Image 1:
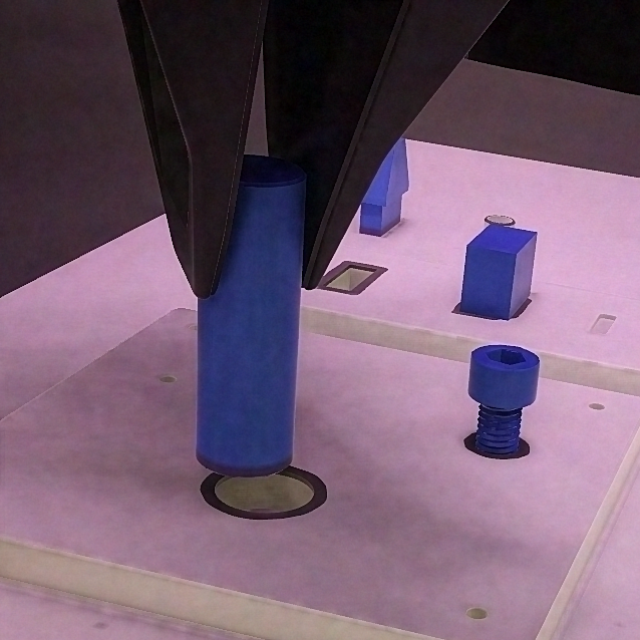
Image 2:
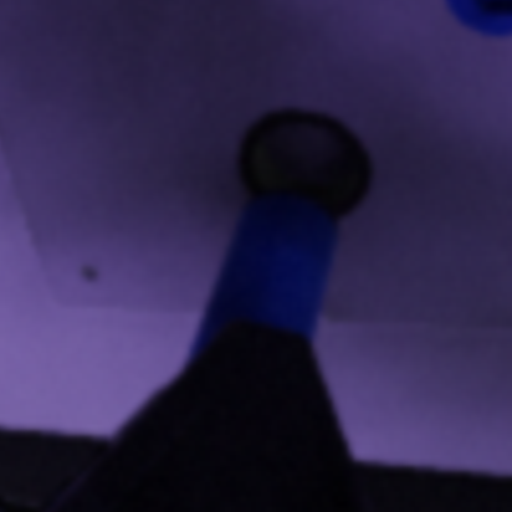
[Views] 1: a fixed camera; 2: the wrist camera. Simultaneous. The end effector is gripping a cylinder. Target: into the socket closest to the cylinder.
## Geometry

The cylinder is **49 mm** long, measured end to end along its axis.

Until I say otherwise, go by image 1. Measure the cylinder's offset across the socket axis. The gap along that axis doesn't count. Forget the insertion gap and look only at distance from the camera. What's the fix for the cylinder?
Move it away from the camera.

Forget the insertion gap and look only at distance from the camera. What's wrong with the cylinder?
Too close to the camera.

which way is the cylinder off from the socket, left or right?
left

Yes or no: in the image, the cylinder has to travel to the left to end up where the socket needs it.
No
